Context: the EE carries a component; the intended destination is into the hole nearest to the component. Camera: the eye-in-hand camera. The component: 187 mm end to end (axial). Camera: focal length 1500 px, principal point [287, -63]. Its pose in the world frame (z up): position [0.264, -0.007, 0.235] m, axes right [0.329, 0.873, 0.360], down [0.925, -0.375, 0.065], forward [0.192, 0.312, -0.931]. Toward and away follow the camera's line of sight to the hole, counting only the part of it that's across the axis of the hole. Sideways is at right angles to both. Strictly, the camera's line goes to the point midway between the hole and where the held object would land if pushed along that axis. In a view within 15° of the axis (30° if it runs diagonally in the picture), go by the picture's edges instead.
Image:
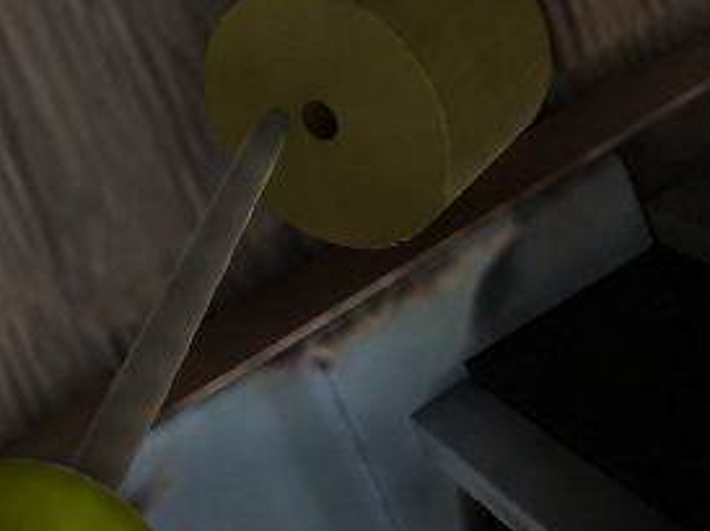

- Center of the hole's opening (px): [319, 120]
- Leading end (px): [280, 111]
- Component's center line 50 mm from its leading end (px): [194, 283]
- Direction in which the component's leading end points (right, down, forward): [0.18, -0.26, 0.95]
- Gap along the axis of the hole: 0.0034 m
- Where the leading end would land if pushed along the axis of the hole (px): [294, 100]

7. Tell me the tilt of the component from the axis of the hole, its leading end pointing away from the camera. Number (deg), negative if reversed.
+24

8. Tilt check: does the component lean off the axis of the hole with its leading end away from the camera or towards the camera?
Away

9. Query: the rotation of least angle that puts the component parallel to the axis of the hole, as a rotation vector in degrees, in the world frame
[26, 0, 0]

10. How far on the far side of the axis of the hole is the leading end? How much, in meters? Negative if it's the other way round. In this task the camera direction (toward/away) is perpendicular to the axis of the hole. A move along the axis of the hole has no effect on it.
+0.0015

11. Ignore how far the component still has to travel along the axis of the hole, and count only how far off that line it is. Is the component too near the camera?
No

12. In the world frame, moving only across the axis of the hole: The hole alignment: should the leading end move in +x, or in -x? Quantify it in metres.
+x, 0.0034 m

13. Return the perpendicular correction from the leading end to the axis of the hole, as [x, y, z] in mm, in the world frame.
[3.4, 1.6, 2.8]
